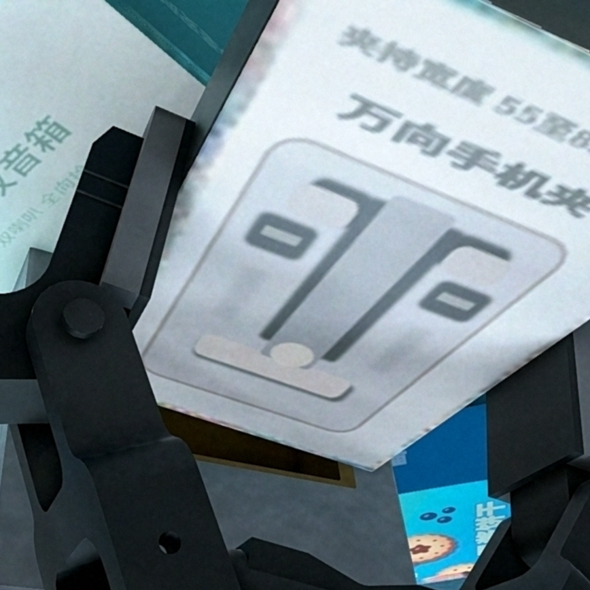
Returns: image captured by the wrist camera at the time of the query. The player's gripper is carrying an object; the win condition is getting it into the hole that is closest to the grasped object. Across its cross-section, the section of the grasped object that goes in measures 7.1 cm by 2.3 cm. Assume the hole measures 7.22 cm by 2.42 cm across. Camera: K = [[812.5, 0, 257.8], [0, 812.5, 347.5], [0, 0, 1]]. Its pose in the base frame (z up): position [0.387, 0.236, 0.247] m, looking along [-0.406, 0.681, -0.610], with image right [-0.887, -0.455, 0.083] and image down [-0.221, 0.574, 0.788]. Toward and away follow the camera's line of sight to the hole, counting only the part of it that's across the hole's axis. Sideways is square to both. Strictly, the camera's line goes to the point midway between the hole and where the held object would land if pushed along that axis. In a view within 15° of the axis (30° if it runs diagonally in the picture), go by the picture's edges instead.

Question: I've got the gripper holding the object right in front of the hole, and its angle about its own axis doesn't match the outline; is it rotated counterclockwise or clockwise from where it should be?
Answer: It's rotated 10° clockwise from where it should be.
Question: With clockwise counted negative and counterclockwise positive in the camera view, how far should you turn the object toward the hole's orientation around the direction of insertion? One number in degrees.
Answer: +10°
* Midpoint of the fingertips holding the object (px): [360, 229]
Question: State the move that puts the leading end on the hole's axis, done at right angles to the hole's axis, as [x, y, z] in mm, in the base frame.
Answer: [-2.7, 0.0, -4.7]
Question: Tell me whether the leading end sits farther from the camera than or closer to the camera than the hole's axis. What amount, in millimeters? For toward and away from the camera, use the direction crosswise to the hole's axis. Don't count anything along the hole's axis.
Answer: Closer, 5.4 mm
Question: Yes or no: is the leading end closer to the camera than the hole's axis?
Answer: Yes
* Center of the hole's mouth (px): [212, 415]
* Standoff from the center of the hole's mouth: 20.1 mm
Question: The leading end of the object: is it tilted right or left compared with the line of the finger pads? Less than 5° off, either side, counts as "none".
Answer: none
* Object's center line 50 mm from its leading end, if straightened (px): [356, 240]
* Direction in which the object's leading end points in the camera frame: [-0.37, 0.48, 0.80]
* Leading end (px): [239, 385]
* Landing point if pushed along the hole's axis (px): [203, 429]
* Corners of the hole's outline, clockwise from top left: [74, 346], [328, 403], [340, 480], [68, 431]
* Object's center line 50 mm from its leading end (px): [337, 263]
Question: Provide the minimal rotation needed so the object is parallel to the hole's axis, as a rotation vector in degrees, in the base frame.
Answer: [8, 0, -6]
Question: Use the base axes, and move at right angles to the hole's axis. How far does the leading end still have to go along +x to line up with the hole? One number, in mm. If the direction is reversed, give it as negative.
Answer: -2.7
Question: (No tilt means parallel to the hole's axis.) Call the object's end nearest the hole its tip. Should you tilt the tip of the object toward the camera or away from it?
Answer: toward
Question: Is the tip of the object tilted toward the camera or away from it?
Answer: away
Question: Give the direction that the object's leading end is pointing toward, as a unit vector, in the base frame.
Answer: [-0.10, 0.99, -0.14]
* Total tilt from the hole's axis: 10°
